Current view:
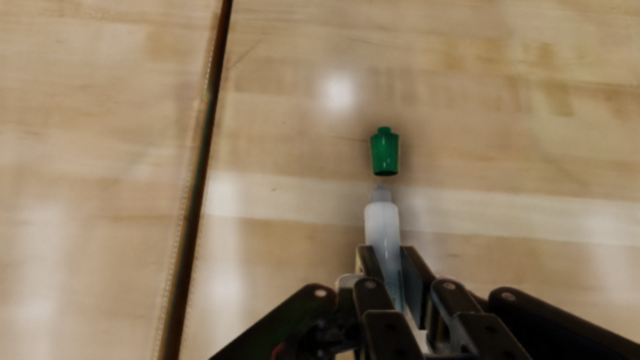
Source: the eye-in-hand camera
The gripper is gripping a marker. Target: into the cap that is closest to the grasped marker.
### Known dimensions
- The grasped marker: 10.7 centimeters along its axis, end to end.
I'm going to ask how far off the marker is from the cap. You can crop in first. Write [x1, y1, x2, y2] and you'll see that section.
[310, 130, 450, 270]
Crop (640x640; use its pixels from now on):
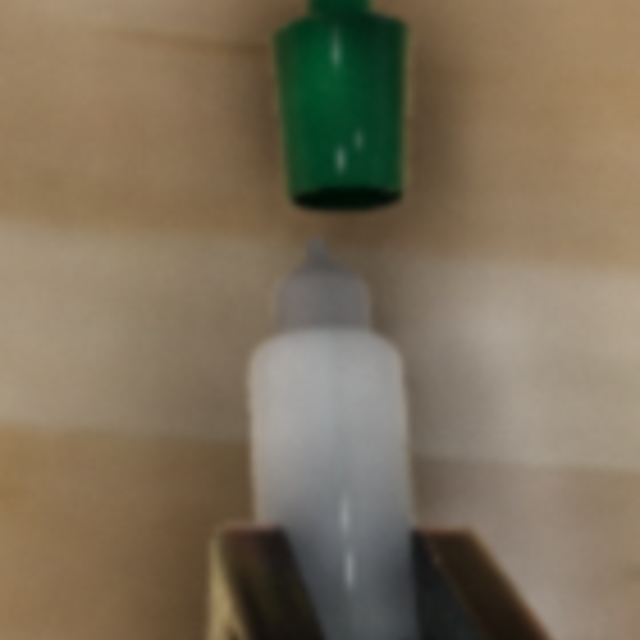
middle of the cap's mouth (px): (345, 198)
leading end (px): (315, 237)
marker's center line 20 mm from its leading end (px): (325, 390)
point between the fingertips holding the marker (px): (337, 606)
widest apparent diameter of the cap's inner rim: 110 px
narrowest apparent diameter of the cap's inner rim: 24 px
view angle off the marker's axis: 64°
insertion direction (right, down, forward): [0.01, -0.98, 0.21]
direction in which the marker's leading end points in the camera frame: [0.02, -0.89, 0.45]
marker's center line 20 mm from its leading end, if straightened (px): (319, 400)
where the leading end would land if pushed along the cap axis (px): (313, 191)
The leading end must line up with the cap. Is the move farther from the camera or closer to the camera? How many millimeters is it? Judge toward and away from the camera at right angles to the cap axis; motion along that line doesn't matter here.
Hard to tell from this view: probably between 3.0 mm closer and 8.0 mm farther. A closer look or another angle would help.
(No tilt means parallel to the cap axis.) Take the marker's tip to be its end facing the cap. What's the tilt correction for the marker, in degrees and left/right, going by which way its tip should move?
2° right
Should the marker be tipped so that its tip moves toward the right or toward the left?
Its tip should move toward the right.
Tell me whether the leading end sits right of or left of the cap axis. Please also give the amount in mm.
3.8 mm left
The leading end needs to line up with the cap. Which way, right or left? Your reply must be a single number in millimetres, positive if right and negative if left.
3.8
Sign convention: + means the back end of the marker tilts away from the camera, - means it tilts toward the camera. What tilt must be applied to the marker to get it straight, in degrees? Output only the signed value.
+14
